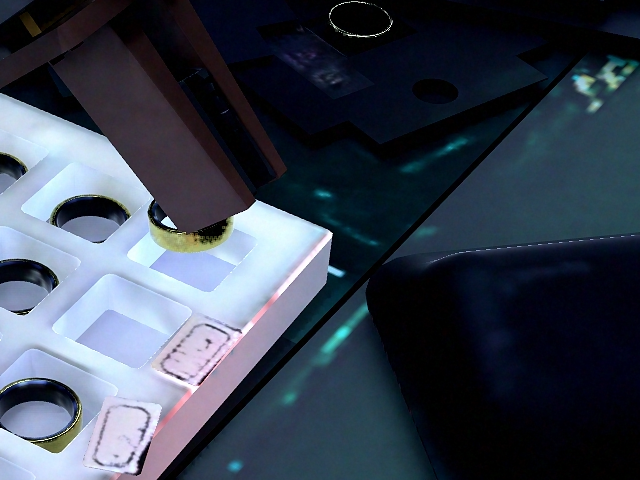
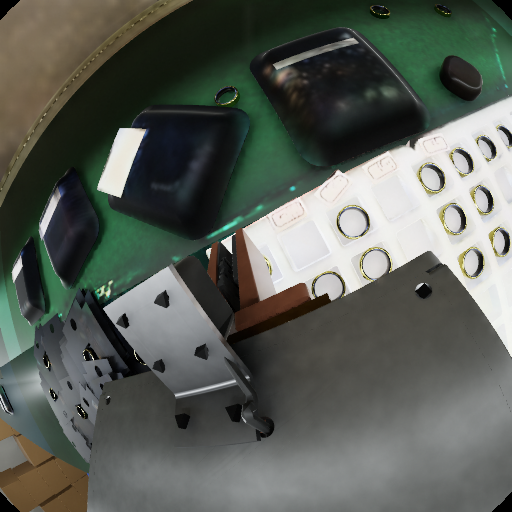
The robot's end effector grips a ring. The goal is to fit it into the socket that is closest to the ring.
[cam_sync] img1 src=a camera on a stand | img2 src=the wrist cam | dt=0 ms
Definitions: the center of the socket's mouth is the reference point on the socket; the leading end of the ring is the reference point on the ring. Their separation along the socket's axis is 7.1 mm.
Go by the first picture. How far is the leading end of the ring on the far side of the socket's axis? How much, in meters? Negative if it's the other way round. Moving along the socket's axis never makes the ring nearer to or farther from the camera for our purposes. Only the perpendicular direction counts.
-0.0005
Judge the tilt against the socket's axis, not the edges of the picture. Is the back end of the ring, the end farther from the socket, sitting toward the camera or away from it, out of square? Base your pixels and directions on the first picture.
Away from it
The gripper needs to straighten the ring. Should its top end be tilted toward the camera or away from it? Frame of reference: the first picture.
toward
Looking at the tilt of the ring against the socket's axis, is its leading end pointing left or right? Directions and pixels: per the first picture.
Right
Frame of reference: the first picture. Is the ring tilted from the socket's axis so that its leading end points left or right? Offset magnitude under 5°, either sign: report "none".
Right
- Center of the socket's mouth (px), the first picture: (193, 248)
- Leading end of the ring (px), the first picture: (192, 229)
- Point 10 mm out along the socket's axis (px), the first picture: (195, 220)
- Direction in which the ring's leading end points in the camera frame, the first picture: [0.04, 0.81, 0.58]
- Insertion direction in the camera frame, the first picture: [-0.09, 0.77, 0.64]
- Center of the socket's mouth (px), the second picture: (257, 268)
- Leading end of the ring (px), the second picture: (255, 269)
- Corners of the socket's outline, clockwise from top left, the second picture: (231, 259), (265, 241), (283, 277), (248, 295)
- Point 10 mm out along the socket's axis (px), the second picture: (252, 269)
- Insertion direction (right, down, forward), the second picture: [0.27, 0.00, 0.96]
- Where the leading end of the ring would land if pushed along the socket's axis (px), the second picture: (258, 268)
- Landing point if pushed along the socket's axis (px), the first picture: (190, 249)
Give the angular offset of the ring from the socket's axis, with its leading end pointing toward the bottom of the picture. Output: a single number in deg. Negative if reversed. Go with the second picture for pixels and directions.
-8
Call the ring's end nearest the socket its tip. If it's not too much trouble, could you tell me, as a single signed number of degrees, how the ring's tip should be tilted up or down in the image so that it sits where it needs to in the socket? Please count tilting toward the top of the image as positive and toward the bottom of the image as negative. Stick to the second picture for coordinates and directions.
-8°
